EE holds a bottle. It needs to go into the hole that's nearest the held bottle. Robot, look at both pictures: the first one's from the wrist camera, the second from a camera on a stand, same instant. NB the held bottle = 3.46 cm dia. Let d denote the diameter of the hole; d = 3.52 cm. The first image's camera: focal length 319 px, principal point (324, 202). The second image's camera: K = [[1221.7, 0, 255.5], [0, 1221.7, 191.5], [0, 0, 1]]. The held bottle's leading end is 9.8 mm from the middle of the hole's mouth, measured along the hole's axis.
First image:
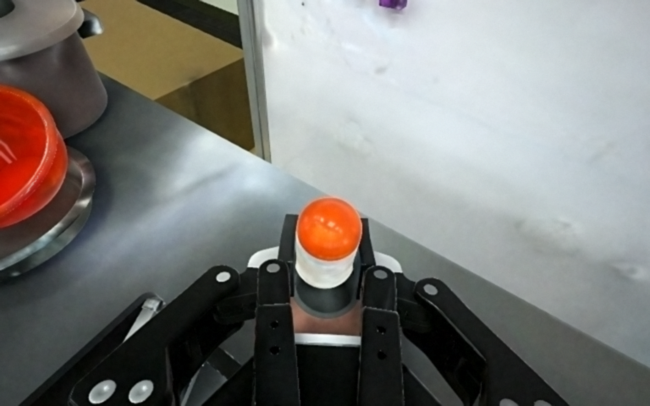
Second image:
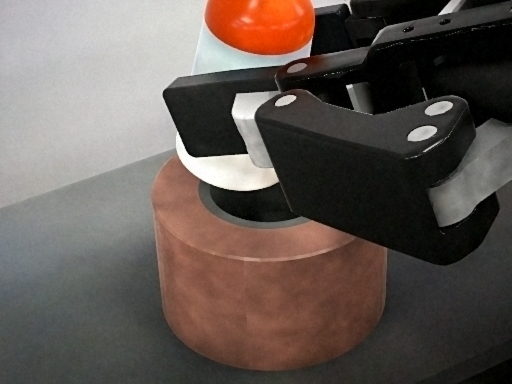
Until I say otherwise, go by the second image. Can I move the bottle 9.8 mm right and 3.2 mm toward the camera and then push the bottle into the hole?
Not yet. Tilt the bottle's back end 11° left and 8° away from the camera, pivoting on its lower end. Then make that move, and push it straight in.
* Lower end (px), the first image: (324, 259)
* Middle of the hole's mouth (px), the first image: (326, 283)
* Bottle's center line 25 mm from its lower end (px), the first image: (326, 245)
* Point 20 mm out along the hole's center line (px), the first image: (329, 266)
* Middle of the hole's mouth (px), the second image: (269, 186)
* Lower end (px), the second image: (234, 153)
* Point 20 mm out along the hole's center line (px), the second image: (267, 127)
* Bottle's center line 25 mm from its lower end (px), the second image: (247, 85)
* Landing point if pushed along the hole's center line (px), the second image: (236, 181)
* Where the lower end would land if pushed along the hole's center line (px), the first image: (323, 267)
